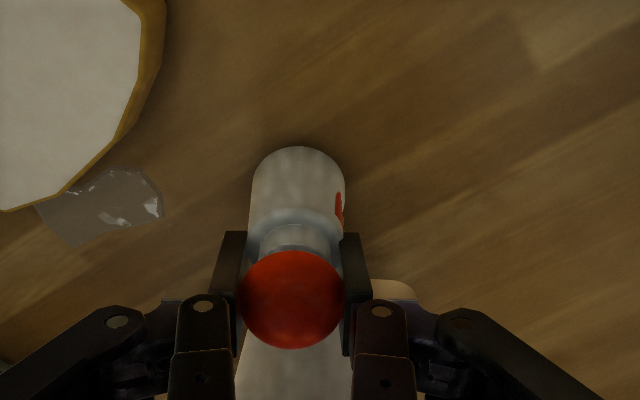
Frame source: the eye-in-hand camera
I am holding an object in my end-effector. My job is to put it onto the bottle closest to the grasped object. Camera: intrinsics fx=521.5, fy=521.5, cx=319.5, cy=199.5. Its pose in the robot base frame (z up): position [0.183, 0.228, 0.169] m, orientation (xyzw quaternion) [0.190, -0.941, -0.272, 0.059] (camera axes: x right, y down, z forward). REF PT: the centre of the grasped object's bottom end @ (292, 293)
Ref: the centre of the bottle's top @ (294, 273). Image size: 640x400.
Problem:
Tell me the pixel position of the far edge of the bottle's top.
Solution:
(292, 301)

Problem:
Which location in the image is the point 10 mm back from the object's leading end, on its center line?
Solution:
(291, 315)

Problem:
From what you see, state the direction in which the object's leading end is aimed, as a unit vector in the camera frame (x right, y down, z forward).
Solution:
[-0.04, -0.42, 0.91]

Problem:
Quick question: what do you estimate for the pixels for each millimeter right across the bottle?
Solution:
3.4

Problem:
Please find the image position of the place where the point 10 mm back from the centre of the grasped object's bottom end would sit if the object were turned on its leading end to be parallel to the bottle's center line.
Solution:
(290, 319)

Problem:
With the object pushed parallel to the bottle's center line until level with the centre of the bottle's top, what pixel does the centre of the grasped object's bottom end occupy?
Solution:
(293, 280)

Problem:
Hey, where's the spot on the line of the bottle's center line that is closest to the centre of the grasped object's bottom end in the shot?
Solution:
(293, 287)

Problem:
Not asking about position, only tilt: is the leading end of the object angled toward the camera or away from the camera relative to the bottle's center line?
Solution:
away

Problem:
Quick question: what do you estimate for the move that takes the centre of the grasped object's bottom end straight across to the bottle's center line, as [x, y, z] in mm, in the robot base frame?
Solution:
[0.6, -2.3, 0.0]

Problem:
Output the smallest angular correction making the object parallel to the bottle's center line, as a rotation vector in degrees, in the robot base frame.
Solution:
[-8, -1, 0]

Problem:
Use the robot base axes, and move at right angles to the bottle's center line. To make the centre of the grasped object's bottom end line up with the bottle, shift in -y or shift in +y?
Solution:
-y

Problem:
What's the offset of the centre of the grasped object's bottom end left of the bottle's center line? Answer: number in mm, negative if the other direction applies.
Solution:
0.2

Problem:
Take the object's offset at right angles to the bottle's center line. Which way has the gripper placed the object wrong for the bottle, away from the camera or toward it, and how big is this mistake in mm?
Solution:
Away from the camera, 2.4 mm.

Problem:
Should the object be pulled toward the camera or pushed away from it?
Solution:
pulled

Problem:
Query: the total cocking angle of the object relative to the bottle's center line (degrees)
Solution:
8°
